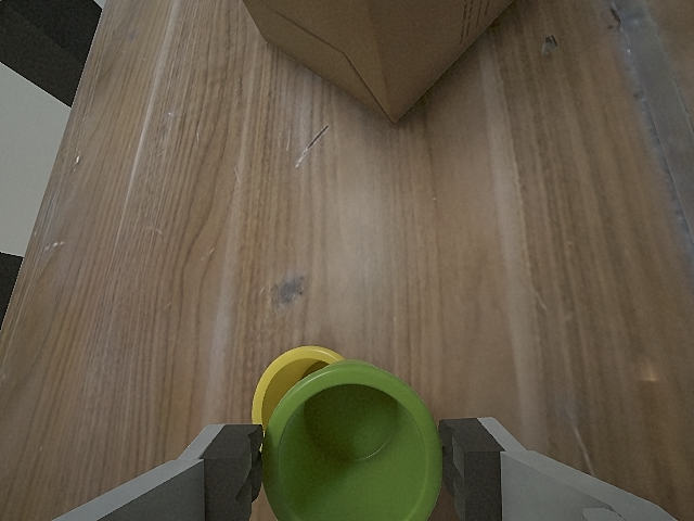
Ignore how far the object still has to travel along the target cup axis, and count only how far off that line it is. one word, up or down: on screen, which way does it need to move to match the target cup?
down
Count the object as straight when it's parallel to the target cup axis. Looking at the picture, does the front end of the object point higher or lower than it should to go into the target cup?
higher
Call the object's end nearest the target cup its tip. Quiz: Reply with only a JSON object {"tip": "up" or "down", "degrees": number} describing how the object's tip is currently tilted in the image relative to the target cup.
{"tip": "up", "degrees": 9}
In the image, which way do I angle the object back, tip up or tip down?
Tip down
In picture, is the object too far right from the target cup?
Yes
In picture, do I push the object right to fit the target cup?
No
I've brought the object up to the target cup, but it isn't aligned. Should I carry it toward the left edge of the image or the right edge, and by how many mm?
The left edge, 21.3 mm
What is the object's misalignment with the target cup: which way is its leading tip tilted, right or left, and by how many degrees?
Left, 14 degrees
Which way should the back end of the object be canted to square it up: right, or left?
It should be canted left.
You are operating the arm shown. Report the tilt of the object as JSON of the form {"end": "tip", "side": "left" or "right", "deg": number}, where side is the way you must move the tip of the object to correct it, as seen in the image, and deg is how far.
{"end": "tip", "side": "right", "deg": 14}
